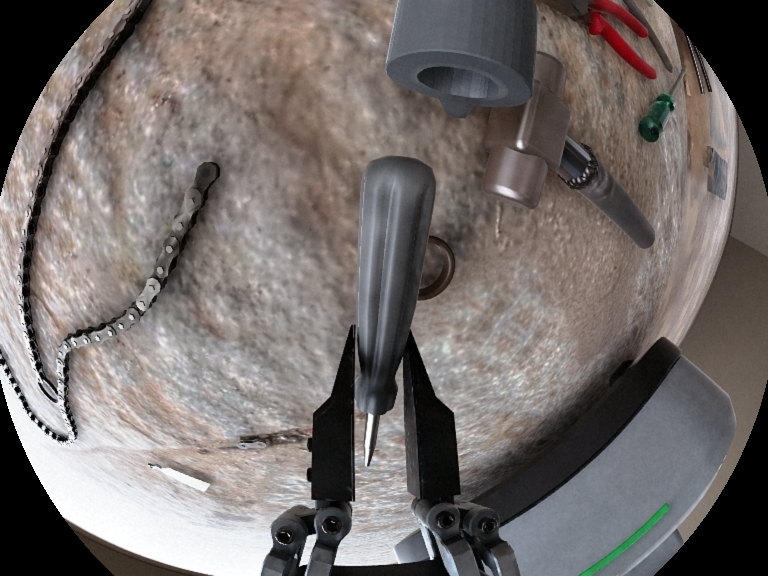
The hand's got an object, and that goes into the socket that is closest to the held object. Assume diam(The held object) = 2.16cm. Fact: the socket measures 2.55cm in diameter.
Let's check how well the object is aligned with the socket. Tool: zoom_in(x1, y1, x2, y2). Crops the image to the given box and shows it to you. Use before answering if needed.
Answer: zoom_in(200, 0, 650, 450)
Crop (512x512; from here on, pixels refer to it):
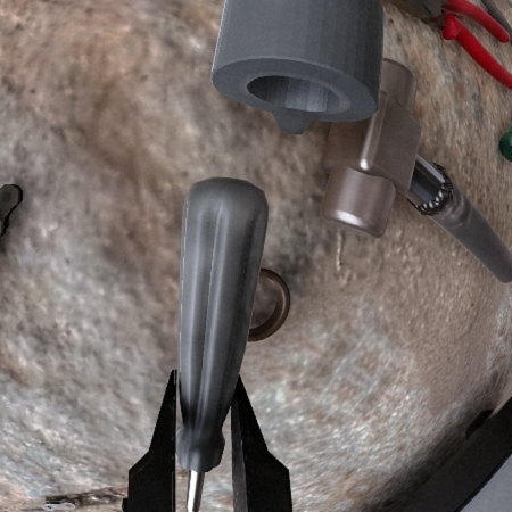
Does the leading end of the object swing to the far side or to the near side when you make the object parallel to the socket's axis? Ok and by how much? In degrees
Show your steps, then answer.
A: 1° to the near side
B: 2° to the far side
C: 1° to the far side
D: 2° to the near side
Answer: Leading end at (229, 179)
50 mm back along its center line: (209, 359)
If it were straight, that would be at (201, 355)
The difference has a component of 3.1 px to the near side
At about 1.7 px/mm, that's 3.1 / 1.7 = 1.8 mm
Its back end leans asin(1.8 / 50) = 2° that way, so its leading end points to the far side
=> D
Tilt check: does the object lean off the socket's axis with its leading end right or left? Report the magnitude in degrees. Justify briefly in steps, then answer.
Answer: Leading end at (229, 179)
50 mm back along its center line: (209, 359)
If it were straight, that would be at (201, 355)
The difference has a component of 9.5 px right
At about 3.4 px/mm, that's 9.5 / 3.4 = 2.8 mm
Its back end leans asin(2.8 / 50) = 3° that way, so its leading end points left
=> left, 3°
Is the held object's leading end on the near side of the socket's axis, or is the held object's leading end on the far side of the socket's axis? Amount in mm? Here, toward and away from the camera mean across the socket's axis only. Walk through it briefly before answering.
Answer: Leading end at (229, 179), socket at (294, 95)
Gap along the axis ≈ 27.9 mm
Pushed straight in, it lands at (245, 79)
Its miss has a component of 7.3 px to the near side
Scale that way ≈ 1.28 px/mm
Offset = 7.3 / 1.28 = 5.7 mm
=> near side, 5.7 mm
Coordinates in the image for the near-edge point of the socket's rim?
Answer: (300, 78)
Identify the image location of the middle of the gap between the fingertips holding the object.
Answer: (204, 370)
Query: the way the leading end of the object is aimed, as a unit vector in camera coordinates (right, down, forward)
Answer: [0.10, -0.92, -0.37]
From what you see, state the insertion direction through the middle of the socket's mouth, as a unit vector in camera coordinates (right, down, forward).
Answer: [0.15, -0.90, -0.41]
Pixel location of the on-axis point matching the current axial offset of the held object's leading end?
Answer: (278, 189)
